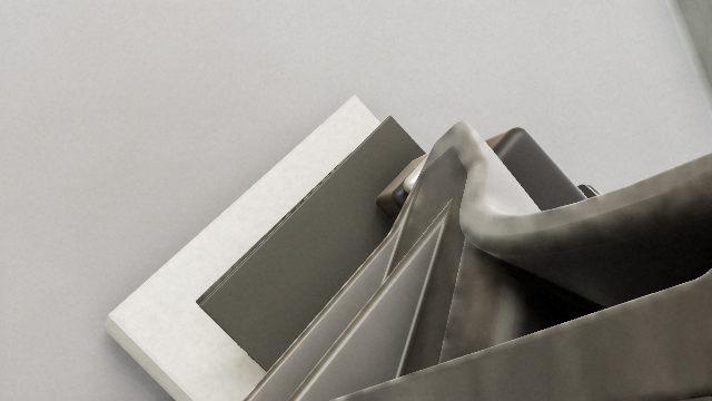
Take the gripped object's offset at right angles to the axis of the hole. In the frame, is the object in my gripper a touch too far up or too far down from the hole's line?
down
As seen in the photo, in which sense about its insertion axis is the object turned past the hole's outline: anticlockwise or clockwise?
anticlockwise
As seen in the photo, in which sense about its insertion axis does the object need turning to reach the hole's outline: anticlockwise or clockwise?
clockwise
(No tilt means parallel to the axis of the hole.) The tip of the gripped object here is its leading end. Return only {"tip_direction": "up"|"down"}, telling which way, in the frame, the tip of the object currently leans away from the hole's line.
{"tip_direction": "up"}
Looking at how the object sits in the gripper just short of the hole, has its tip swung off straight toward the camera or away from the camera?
Its tip has swung 8° away from the camera.
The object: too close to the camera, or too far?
Too close
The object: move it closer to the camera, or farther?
Farther
